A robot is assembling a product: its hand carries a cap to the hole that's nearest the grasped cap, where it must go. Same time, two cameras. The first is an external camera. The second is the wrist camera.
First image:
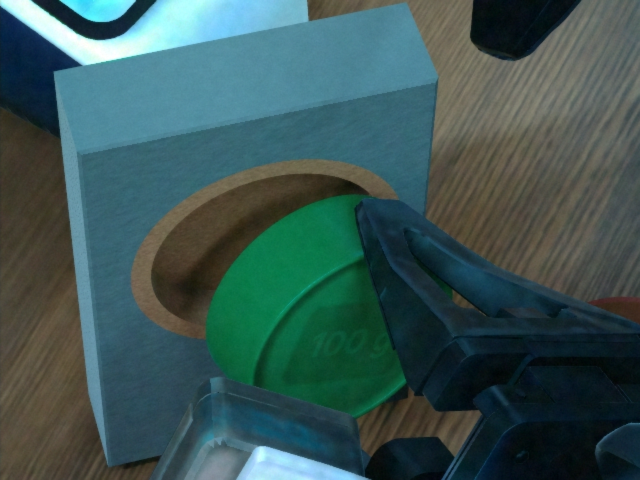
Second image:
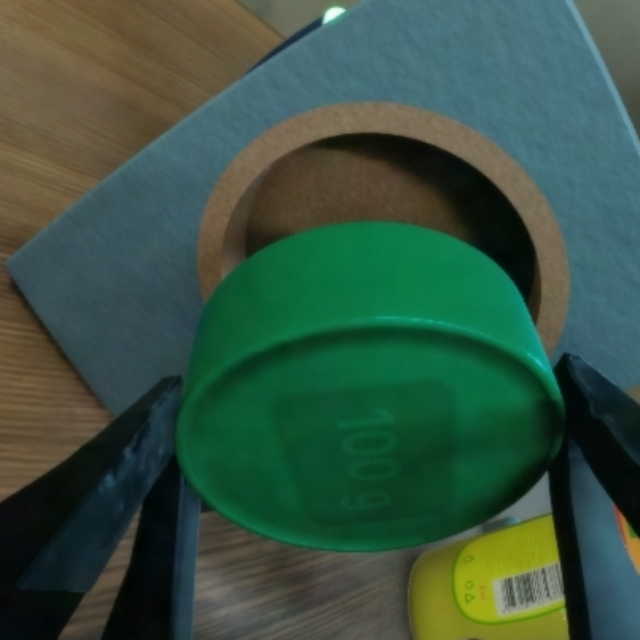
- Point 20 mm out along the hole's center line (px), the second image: (353, 350)
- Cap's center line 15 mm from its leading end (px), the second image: (369, 427)
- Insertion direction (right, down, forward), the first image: [-0.28, -0.76, 0.58]
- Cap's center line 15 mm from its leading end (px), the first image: (336, 323)
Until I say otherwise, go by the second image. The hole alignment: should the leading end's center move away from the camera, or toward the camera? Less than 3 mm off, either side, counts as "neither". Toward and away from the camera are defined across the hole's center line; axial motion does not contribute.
Toward
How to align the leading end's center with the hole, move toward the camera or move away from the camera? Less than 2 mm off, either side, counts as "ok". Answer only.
Toward
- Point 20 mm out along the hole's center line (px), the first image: (287, 309)
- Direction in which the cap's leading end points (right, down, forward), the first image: [-0.51, -0.60, 0.61]
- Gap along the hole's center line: 12 mm
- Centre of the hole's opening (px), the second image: (373, 296)
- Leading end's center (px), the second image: (364, 368)
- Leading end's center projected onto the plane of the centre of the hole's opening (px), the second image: (375, 336)
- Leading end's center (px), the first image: (309, 289)
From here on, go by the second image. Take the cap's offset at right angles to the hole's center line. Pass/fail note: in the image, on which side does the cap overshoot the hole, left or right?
Right
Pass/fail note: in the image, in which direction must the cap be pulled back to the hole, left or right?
Left
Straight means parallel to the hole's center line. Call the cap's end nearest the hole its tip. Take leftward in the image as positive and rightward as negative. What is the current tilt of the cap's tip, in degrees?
15.9°
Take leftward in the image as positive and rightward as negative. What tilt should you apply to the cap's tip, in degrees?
-15.9°
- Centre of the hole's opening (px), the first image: (268, 253)
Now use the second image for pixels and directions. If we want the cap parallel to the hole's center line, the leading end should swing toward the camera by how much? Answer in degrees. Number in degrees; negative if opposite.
-4.9
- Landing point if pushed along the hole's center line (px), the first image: (297, 257)
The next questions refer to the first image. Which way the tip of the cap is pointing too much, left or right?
It points too much to the left.
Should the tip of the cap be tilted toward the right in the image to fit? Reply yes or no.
yes
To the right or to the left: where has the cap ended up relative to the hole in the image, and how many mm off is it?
To the right, 7 mm
